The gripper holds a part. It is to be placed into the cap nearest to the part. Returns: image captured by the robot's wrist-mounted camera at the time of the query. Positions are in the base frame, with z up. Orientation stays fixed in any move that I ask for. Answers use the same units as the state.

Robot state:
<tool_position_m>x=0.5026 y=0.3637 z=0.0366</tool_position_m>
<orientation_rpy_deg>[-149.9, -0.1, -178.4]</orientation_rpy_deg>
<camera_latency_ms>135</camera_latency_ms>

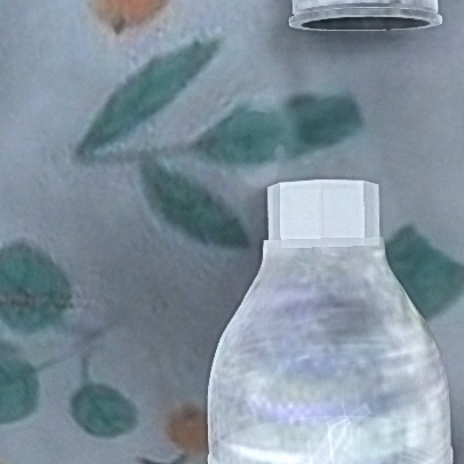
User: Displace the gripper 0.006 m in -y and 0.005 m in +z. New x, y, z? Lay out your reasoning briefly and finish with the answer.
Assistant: Now at x=0.5026 y=0.3637 z=0.0366
Move by x=0.0000 y=-0.0060 z=0.0050
x: 0.5026 + 0.0000 = 0.5026
y: 0.3637 - 0.0060 = 0.3577
z: 0.0366 + 0.0050 = 0.0416
Answer: x=0.5026 y=0.3577 z=0.0416
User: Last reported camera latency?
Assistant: 135 ms
